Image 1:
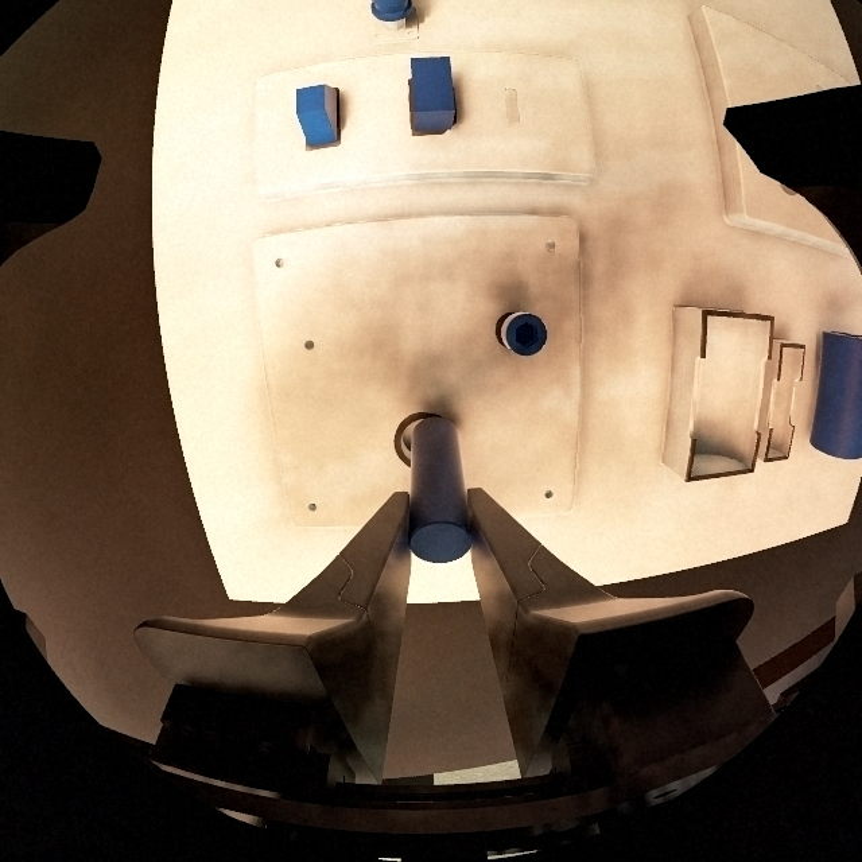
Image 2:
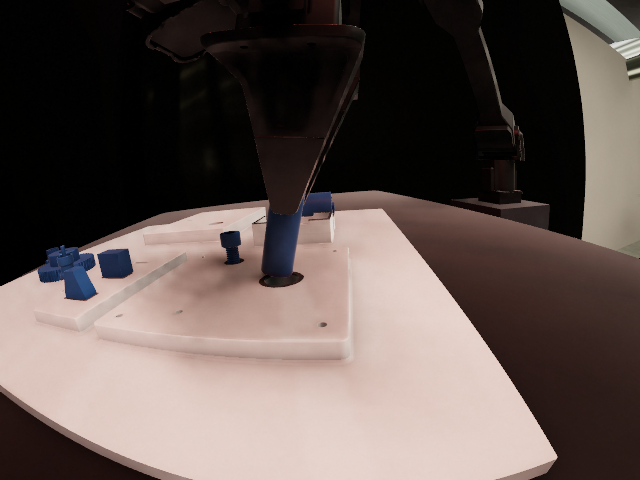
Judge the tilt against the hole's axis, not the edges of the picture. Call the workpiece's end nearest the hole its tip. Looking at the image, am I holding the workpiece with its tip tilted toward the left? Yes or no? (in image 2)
Yes
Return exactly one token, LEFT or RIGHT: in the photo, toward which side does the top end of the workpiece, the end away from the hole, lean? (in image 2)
RIGHT
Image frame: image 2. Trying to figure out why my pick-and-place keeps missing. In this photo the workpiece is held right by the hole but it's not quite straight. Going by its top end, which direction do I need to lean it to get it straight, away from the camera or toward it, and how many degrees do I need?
Away from the camera, 4°
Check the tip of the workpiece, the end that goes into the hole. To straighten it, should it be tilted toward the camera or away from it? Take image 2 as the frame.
Toward the camera
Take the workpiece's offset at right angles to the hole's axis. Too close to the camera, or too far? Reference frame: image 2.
Too far.
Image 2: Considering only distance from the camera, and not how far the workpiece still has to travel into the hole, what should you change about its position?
Move it closer to the camera
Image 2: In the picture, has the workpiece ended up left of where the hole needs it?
Yes
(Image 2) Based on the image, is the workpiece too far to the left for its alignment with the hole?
Yes
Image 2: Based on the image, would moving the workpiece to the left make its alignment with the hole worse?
Yes
